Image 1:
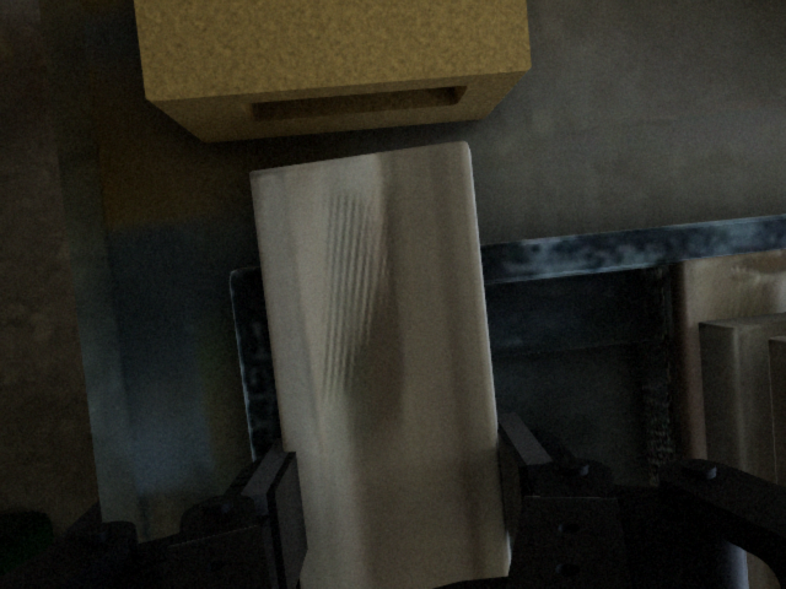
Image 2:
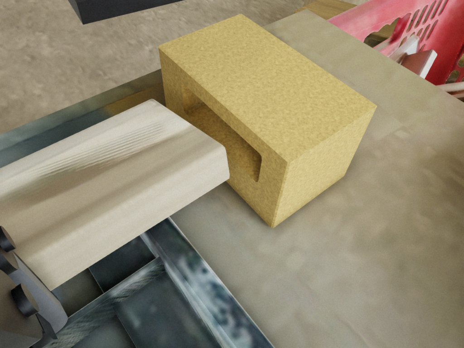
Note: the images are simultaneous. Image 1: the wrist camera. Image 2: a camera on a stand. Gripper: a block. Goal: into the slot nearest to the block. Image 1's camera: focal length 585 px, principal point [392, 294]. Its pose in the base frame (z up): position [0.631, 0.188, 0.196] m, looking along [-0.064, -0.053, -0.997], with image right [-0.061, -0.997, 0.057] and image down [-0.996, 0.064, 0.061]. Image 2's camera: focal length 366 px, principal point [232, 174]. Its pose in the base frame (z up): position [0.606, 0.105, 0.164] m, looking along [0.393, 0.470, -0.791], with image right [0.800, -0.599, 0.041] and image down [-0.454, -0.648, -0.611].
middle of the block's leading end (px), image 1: [360, 160]
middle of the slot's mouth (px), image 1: [355, 104]
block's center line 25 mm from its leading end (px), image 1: [373, 274]
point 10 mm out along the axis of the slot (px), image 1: [359, 149]
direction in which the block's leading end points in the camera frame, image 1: [-0.11, -0.99, -0.06]
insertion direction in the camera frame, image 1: [-0.10, -0.99, -0.07]
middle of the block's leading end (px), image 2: [188, 135]
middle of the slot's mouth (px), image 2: [218, 131]
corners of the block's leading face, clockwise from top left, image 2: [151, 96], [225, 146], [231, 179], [160, 126]
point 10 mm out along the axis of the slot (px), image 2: [197, 142]
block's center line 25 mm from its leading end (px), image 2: [126, 167]
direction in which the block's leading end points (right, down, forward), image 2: [0.77, -0.48, 0.42]
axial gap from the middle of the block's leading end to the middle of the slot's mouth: 13.6 mm
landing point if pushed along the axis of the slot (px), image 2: [218, 119]
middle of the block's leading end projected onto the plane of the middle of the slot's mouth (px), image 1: [354, 97]

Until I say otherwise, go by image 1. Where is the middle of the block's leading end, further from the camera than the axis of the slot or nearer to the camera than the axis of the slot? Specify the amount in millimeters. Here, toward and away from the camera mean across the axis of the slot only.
6.1 mm nearer

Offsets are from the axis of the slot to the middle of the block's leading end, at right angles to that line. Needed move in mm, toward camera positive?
-6.1 mm

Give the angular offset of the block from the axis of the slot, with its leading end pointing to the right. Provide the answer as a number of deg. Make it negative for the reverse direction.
-1

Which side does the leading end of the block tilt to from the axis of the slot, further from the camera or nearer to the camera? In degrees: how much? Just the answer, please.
0°

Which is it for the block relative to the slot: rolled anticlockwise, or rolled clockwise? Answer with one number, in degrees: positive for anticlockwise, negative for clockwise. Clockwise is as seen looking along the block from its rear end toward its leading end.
14

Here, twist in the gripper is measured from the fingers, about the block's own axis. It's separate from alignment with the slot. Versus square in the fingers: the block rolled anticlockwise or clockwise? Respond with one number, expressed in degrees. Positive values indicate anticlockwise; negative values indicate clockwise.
11

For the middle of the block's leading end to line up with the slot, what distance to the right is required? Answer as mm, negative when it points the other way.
0.1
